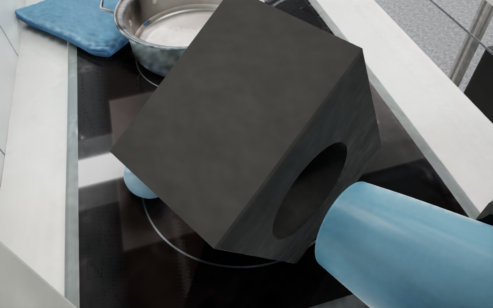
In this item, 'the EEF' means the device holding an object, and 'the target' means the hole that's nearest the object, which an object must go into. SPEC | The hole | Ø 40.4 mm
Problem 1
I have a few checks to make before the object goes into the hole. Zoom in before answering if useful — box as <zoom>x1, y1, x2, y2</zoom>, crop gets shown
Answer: <zoom>193, 8, 493, 308</zoom>
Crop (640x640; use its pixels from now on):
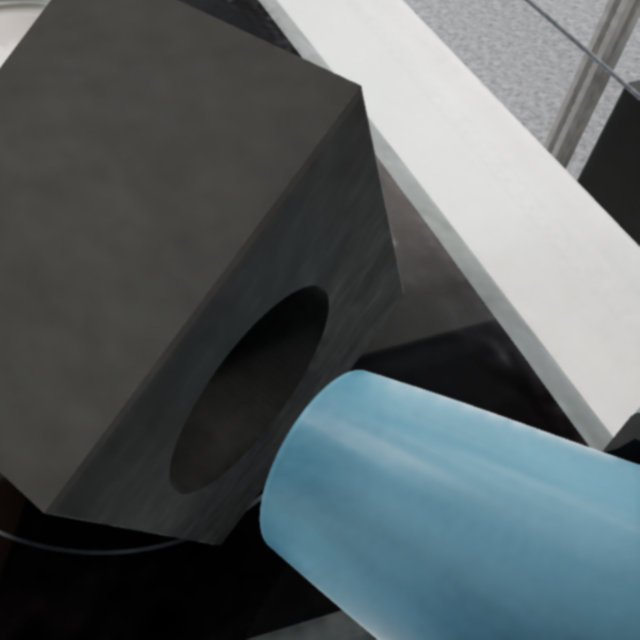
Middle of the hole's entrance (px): (252, 393)
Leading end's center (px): (321, 460)
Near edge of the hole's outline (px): (218, 367)
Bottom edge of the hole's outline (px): (179, 493)
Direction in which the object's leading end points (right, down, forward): [-0.68, -0.36, 0.63]
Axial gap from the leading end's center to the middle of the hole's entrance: 0.0143 m
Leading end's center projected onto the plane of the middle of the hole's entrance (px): (250, 408)
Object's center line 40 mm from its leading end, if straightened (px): (564, 637)
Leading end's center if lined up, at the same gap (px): (326, 445)
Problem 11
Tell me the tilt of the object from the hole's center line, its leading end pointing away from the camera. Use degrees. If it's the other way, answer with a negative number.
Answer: 11
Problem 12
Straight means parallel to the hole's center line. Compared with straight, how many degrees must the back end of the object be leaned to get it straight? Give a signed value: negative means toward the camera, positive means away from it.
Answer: +11°
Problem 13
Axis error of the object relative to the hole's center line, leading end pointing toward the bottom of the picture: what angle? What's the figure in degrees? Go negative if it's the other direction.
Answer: 6
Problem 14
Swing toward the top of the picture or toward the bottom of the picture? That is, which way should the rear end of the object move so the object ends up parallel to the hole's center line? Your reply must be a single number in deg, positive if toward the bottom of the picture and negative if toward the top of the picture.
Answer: 6
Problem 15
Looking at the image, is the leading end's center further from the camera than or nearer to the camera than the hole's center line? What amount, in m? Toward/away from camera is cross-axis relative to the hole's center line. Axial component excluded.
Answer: Further, 0.0040 m
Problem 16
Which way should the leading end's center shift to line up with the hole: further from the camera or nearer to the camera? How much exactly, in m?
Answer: Nearer, 0.0040 m
